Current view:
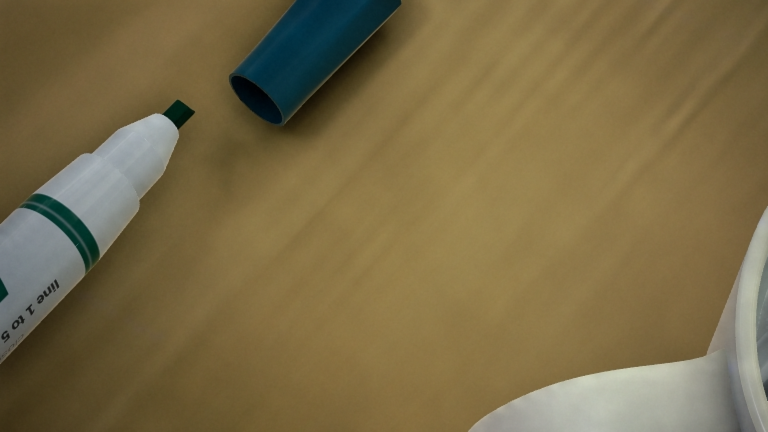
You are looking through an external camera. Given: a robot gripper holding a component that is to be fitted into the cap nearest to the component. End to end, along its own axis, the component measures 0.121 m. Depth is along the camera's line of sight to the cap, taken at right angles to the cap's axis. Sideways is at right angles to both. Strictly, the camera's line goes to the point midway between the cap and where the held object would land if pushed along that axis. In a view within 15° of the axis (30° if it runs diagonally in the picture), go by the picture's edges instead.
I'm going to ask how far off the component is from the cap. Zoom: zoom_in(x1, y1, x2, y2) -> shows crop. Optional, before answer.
zoom_in(80, 0, 360, 280)
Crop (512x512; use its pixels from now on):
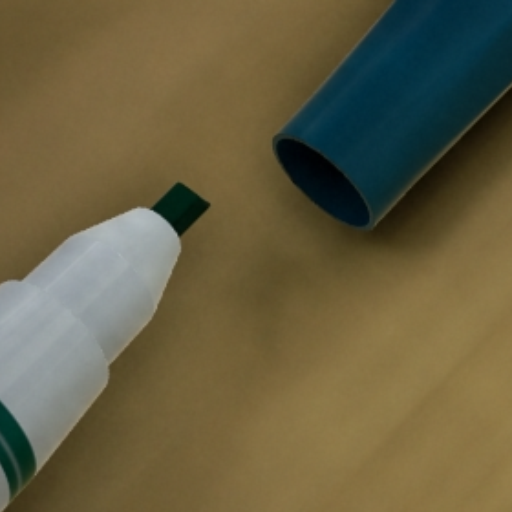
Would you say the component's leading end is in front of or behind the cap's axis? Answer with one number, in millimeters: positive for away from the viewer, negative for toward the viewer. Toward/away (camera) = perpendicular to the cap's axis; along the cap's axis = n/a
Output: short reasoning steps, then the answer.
Leading end at [202, 190], cap at [323, 182]
Gap along the axis ≈ 11.5 mm
Pushed straight in, it lands at [272, 114]
Its miss has a component of 15.1 px toward the viewer
Scale that way ≈ 3.11 px/mm
Offset = 15.1 / 3.11 = 4.9 mm
Answer: -4.9
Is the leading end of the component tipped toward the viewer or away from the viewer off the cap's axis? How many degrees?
Away, 9°
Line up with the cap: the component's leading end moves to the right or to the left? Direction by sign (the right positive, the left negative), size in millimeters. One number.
8.8
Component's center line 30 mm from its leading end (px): [18, 374]
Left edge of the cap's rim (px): [278, 140]
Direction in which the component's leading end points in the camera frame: [0.60, -0.65, 0.47]
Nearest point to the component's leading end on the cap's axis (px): [253, 257]
